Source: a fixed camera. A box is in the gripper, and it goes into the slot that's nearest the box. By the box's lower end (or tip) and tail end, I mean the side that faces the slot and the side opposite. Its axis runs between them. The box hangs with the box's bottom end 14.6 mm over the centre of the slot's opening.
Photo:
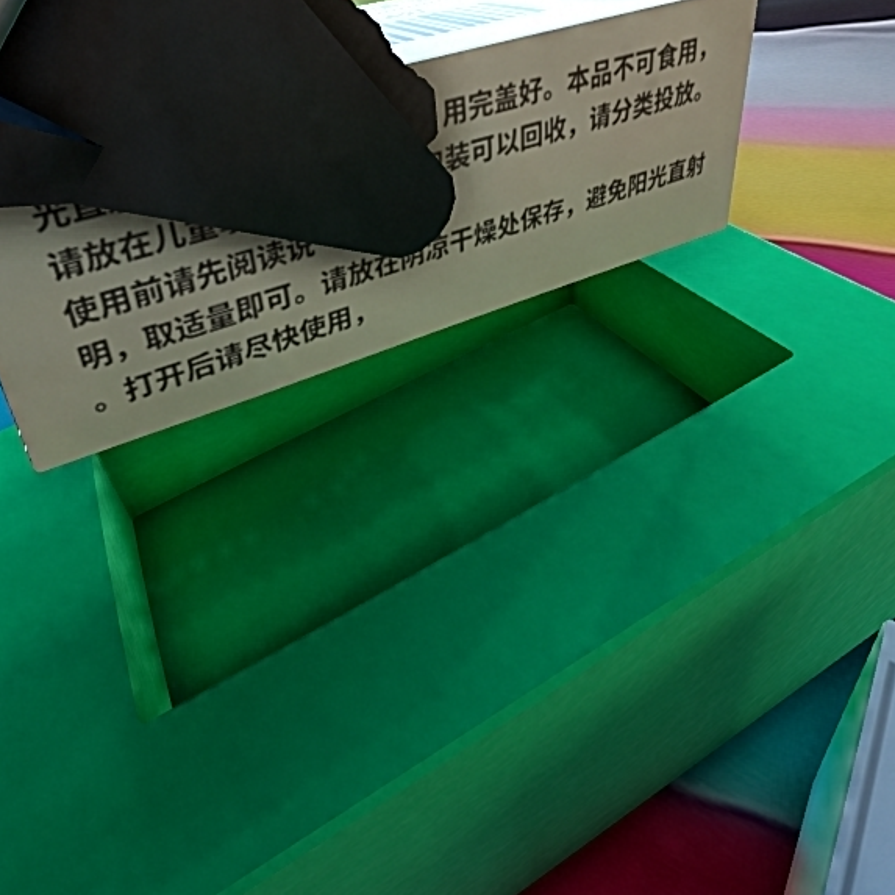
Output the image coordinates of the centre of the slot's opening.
x=418, y=400
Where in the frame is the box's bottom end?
x=361, y=265
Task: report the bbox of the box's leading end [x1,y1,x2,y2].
[33, 152, 730, 482]
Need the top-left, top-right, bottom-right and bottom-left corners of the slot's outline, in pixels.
x=87, y=440, x=571, y=219, x=799, y=354, x=136, y=732
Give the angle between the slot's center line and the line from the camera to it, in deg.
42.3
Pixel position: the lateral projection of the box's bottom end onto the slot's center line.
x=401, y=304
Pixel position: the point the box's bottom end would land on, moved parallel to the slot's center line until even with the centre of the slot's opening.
x=379, y=357
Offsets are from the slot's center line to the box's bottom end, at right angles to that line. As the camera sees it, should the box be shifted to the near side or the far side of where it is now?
the near side
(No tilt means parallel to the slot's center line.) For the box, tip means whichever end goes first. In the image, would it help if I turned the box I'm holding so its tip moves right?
Yes
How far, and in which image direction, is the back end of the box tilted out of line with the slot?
4.0° to the right
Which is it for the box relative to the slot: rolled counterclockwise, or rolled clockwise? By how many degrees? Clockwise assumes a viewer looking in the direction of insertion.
0.8° clockwise
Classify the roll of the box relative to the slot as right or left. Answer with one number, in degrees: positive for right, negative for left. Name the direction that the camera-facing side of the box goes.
-0.8
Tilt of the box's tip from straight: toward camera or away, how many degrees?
Toward, 7.2°
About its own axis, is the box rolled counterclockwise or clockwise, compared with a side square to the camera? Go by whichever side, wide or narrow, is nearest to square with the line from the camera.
Counterclockwise
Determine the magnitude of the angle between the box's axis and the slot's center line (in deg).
8.2
